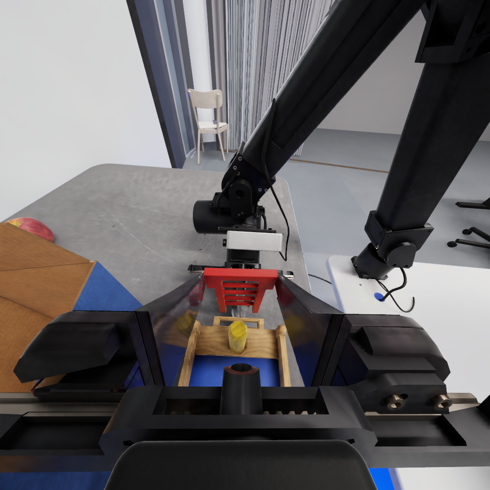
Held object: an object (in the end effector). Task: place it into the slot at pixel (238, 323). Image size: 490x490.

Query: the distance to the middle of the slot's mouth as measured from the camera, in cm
22.4 cm

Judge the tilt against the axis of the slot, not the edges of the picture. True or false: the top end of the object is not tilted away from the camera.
True

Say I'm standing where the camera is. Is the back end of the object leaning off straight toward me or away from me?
Toward

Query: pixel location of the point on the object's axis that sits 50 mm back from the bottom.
(239, 296)

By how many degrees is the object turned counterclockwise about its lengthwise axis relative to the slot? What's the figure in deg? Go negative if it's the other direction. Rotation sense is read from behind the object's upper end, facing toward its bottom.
2

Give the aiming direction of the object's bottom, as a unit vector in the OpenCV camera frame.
[-0.04, 0.61, 0.79]

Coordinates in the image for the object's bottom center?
(239, 311)

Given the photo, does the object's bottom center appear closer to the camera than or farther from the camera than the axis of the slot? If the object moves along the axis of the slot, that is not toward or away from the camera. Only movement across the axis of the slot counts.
Farther

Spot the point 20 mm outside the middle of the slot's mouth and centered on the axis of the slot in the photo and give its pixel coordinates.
(239, 317)

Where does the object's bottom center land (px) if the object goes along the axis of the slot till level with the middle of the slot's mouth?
(239, 311)

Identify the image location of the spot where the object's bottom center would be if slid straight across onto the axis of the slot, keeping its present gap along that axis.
(238, 322)
